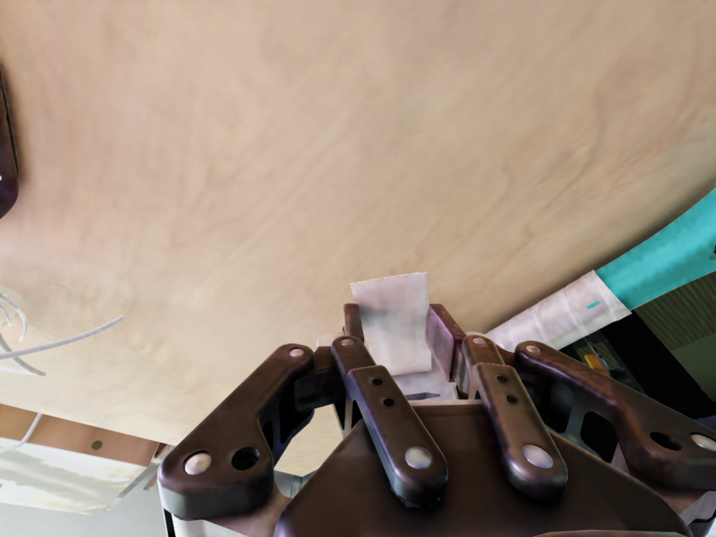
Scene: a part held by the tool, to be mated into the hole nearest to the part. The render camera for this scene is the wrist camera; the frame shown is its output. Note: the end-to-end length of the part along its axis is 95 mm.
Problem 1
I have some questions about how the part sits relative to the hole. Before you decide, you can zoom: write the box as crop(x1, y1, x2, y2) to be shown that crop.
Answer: crop(280, 240, 480, 440)
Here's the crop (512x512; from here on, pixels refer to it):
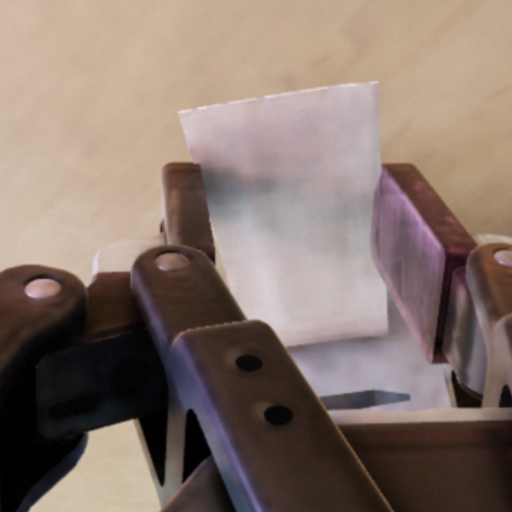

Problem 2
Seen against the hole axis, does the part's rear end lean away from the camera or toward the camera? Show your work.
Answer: If it were straight, the part would be seen about 31° from end-on
It's seen about 26° from end-on
Its rear end leans 31 - 26 = 5° toward the camera, so its leading end points away from the camera
Final answer: toward

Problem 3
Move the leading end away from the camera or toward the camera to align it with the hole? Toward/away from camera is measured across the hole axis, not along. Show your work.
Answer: Leading end at [318, 342], hole at [328, 404]
Gap along the axis ≈ 1.2 mm
Pushed straight in, it lands at [318, 344]
Its miss has a component of 60.8 px away from the camera
Scale that way ≈ 3.72 px/mm
Offset = 60.8 / 3.72 = 16.3 mm
Final answer: toward

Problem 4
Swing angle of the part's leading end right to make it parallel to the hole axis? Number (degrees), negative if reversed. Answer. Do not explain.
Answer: 1

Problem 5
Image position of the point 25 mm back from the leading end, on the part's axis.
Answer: [310, 293]

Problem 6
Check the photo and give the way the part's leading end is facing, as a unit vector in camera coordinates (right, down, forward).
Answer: [0.18, 0.68, 0.71]

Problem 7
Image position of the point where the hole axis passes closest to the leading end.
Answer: [328, 402]

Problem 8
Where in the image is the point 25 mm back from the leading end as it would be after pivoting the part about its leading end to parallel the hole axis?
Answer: [306, 286]
